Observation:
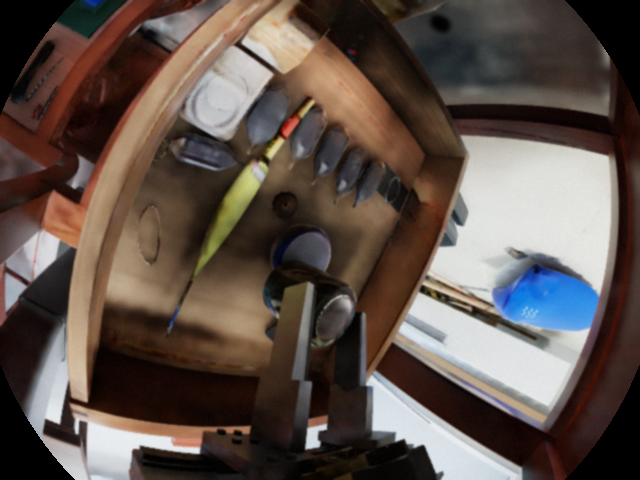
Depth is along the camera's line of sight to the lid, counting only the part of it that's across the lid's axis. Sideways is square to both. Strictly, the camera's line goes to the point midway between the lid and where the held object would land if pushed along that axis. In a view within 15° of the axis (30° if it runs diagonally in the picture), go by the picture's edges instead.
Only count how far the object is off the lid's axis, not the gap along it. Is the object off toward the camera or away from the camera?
toward the camera
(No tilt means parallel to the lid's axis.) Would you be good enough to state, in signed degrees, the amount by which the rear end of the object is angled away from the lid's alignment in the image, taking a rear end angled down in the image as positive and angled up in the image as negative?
-7°
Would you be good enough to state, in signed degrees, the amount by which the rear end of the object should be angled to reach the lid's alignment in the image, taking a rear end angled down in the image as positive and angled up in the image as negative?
+7°
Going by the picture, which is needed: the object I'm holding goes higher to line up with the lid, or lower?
higher
